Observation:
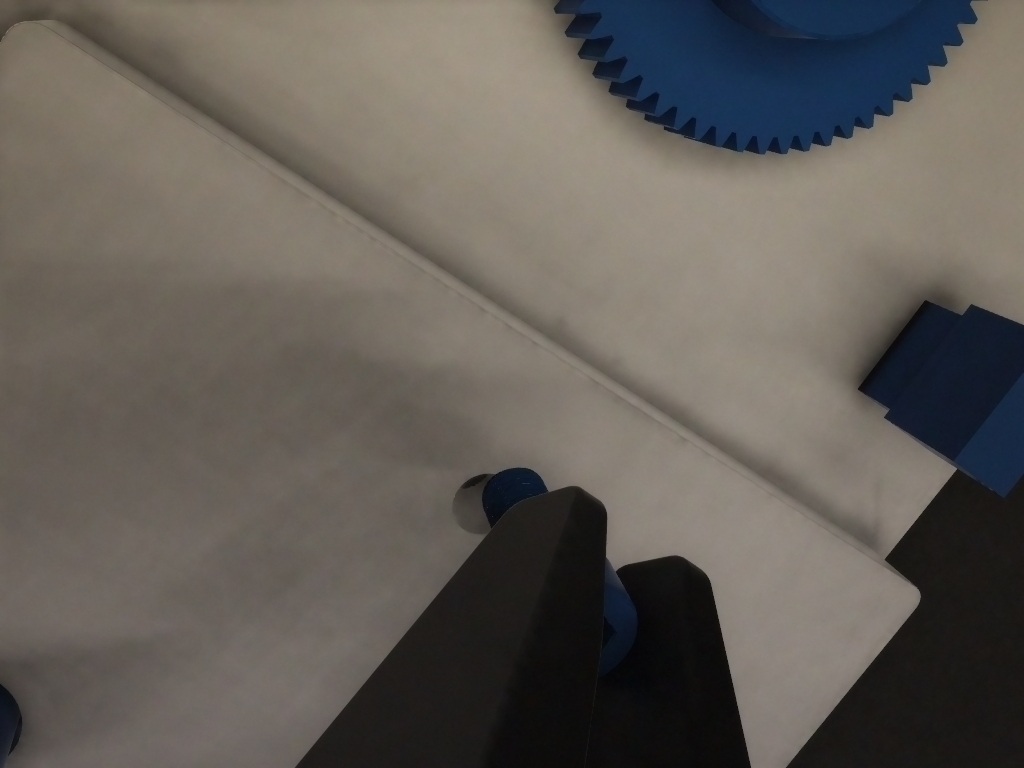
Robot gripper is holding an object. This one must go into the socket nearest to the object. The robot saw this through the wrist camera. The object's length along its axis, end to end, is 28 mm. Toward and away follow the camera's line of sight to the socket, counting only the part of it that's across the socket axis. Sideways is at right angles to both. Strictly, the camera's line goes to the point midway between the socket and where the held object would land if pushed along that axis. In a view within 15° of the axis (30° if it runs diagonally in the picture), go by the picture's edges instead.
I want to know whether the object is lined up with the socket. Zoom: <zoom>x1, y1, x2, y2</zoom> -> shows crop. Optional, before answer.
<zoom>390, 300, 660, 570</zoom>
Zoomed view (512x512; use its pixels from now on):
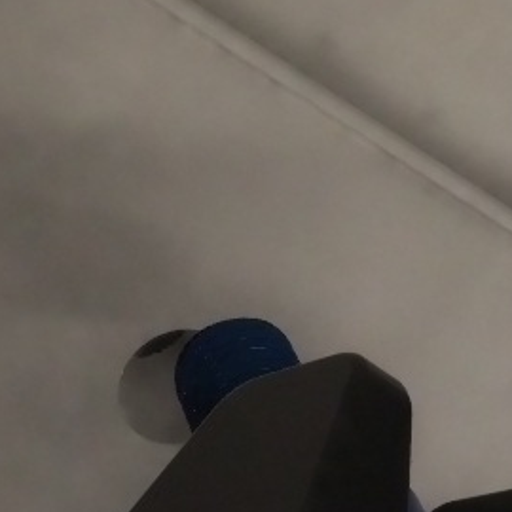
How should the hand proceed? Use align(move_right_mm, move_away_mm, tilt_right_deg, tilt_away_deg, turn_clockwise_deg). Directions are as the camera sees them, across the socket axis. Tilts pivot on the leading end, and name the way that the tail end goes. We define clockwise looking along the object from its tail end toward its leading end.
align(-3.8, 4.9, 3, -3, 0)
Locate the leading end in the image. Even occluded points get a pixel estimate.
(232,366)
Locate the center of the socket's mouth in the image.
(181,388)
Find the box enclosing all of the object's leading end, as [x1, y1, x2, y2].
[172, 312, 292, 419]
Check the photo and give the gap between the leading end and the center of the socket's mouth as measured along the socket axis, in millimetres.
9.1 mm
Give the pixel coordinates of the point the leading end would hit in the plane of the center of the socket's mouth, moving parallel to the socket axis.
(198,308)
